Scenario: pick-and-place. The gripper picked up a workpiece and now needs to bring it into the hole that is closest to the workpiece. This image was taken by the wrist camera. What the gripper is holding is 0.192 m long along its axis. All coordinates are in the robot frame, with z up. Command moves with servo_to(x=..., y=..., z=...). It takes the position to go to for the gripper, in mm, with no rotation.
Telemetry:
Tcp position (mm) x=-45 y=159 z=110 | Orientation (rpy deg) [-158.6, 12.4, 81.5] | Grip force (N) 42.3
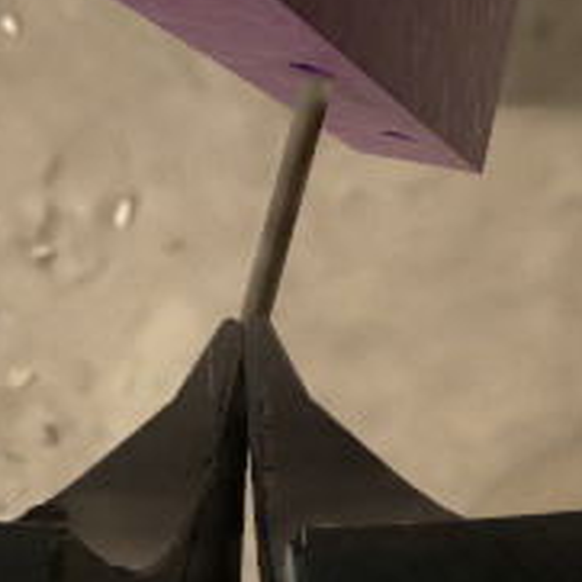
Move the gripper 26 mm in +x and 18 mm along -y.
servo_to(x=-19, y=141, z=110)
